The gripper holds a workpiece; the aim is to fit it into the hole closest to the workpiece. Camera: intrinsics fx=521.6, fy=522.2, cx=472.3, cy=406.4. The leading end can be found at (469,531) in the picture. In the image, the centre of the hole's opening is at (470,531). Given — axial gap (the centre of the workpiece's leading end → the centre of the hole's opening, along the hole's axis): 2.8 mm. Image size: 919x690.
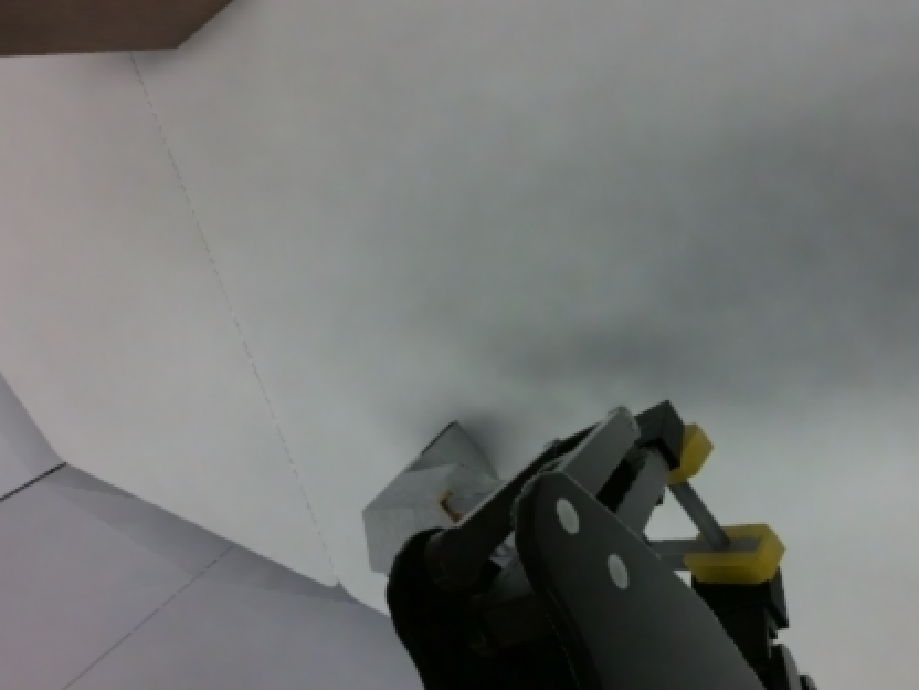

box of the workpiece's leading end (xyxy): [443, 498, 495, 563]
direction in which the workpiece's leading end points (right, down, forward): [-0.48, 0.25, 0.84]
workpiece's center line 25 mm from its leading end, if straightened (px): (504,532)
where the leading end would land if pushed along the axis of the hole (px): (466,531)

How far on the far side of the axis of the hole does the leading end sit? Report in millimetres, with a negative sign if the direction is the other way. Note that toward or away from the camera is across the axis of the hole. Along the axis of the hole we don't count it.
-2.1

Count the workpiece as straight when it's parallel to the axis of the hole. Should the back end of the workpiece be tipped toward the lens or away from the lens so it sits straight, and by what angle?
Away from the lens, 2°

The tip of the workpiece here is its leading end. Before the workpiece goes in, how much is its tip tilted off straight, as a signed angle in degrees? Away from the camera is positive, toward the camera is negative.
+2°

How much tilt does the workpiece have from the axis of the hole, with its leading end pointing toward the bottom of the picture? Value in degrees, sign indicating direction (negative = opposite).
+4

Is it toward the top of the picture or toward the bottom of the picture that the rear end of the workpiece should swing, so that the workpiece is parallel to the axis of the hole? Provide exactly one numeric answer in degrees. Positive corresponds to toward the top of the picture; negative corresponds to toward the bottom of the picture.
-4
